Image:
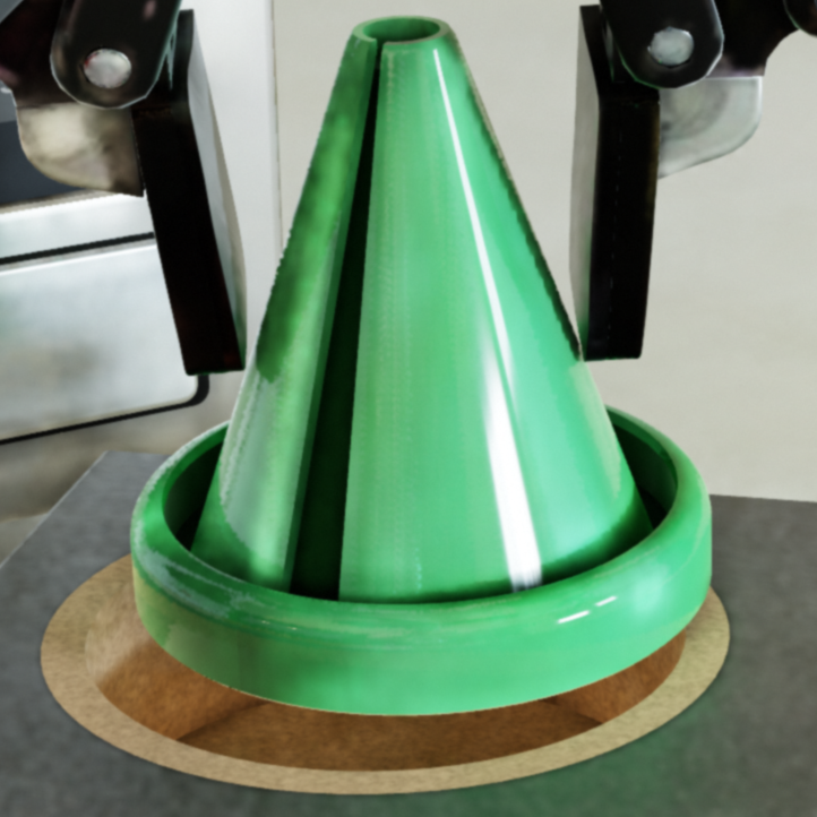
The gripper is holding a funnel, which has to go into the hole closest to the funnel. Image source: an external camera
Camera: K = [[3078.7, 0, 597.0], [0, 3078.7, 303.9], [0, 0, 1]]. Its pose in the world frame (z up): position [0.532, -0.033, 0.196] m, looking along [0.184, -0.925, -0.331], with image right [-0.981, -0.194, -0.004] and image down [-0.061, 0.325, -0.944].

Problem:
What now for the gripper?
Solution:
Swing the funnel's top 3 deg further from the camera, pivoting on its leading end. Shift the funnel 5 mm to the left and 11 mm nearer to the camera. Then guide it straight in.
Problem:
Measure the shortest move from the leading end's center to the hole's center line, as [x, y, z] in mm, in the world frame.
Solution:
[1.6, 11.8, 0.0]
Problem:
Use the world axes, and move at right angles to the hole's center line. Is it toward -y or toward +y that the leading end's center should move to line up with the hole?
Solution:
+y
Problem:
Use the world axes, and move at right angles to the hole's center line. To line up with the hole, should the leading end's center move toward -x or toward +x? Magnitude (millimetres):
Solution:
2 mm +x
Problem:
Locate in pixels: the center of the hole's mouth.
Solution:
(387, 629)
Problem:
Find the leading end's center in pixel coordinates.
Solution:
(424, 573)
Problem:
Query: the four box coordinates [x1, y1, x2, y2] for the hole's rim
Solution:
[87, 511, 685, 771]
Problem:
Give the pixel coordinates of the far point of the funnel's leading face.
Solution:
(419, 453)
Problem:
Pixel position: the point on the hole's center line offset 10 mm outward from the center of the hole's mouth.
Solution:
(385, 552)
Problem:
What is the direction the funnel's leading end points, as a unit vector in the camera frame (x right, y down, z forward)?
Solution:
[0.02, 0.93, 0.38]
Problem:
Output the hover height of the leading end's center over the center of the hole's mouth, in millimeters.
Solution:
2
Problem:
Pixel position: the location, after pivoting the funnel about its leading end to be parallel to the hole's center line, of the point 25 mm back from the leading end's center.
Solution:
(419, 381)
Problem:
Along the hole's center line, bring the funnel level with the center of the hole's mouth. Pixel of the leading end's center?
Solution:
(424, 589)
